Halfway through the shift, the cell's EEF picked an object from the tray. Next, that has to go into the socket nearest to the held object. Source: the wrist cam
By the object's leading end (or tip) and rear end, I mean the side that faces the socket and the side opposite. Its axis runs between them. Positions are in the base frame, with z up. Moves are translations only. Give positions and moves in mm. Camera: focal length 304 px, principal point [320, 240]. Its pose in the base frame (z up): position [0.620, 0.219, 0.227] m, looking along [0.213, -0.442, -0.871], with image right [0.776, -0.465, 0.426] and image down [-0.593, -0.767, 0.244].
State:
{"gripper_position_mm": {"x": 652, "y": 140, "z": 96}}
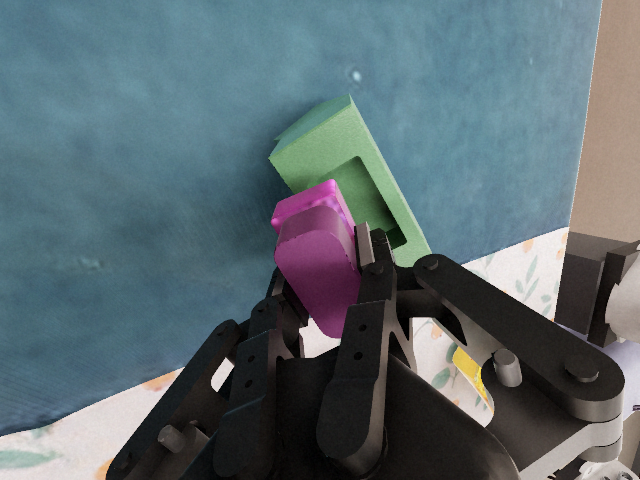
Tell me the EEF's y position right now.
140 mm

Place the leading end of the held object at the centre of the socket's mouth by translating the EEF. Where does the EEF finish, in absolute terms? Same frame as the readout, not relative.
{"x": 680, "y": 134, "z": 82}

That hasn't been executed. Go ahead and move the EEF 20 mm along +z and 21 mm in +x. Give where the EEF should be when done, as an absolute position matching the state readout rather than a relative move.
{"x": 673, "y": 140, "z": 116}
